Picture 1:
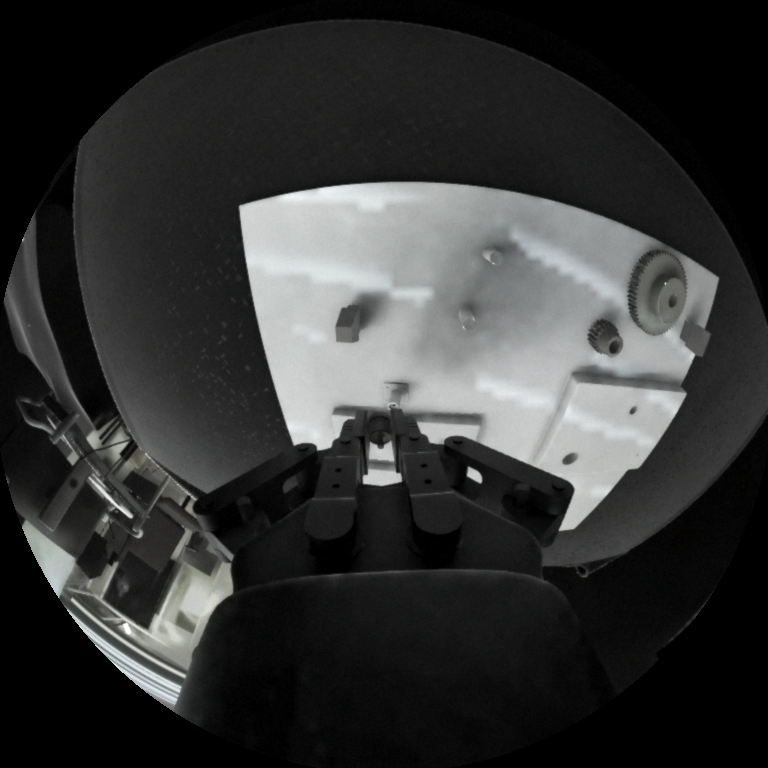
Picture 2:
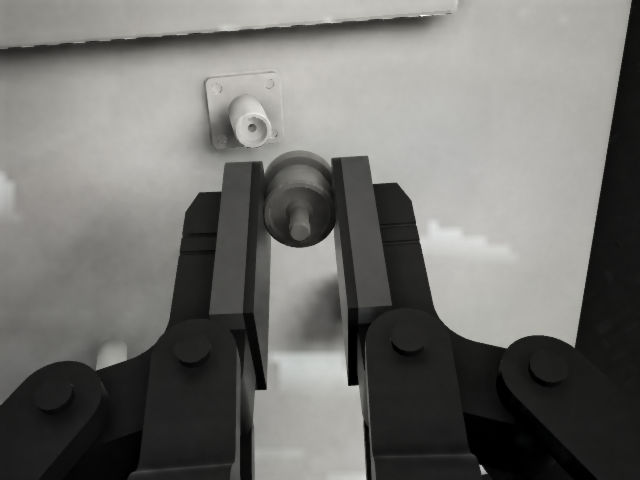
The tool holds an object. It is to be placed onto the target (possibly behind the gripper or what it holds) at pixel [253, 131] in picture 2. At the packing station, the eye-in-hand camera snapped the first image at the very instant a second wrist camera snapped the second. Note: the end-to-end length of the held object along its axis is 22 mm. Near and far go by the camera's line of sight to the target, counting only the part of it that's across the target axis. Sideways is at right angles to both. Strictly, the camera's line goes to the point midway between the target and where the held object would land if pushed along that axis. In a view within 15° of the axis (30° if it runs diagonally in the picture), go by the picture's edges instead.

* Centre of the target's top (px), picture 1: x=393, y=407
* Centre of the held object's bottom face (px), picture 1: x=379, y=420
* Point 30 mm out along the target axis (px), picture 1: x=387, y=438
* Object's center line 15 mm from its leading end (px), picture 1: x=380, y=438
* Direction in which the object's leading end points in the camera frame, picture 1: [-0.04, -0.58, 0.81]
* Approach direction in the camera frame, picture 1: [0.14, -0.57, 0.81]
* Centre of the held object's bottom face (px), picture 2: x=299, y=184
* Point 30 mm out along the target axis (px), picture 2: x=273, y=181
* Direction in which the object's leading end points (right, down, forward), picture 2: [-0.03, -0.45, 0.89]
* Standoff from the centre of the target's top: 20 mm
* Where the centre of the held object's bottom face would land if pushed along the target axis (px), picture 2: x=283, y=151
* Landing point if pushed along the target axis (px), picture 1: x=384, y=400
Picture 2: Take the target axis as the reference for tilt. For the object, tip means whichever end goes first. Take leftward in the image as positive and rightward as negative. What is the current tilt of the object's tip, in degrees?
-10°
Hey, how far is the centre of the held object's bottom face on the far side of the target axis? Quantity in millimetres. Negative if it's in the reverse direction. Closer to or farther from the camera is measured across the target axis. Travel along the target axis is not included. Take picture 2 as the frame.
7
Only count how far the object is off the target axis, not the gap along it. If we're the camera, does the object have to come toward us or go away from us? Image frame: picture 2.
toward us
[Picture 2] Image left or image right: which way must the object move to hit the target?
Image left
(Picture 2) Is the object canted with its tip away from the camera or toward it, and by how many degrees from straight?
Tip away from the camera, 4°
